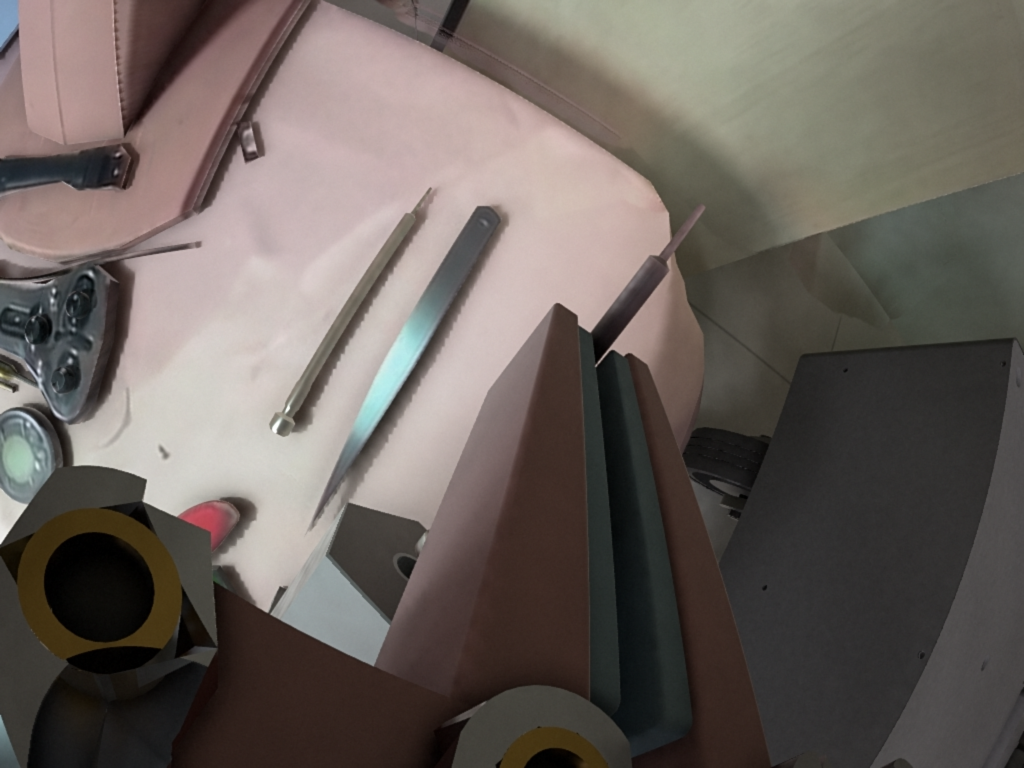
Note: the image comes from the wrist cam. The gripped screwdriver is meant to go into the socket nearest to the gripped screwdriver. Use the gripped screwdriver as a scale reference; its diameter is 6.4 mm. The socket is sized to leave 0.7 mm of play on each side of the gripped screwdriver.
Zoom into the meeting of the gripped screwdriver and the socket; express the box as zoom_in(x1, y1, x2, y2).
zoom_in(360, 510, 460, 610)
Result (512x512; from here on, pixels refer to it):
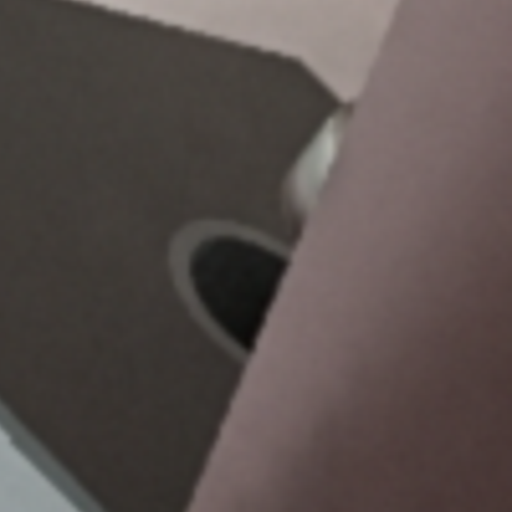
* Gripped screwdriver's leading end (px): [341, 234]
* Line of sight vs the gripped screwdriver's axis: 50°
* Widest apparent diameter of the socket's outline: 192 px
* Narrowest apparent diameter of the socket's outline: 96 px
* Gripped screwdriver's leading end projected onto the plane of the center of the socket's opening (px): [278, 309]
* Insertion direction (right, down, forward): [-0.61, 0.78, 0.14]

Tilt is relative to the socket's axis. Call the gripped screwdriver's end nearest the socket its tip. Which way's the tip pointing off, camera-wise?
Away from the camera.

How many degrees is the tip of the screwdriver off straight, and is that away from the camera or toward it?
11°, away from the camera
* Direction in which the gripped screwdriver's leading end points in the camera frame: [-0.57, 0.76, 0.32]
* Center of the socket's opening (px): [271, 306]
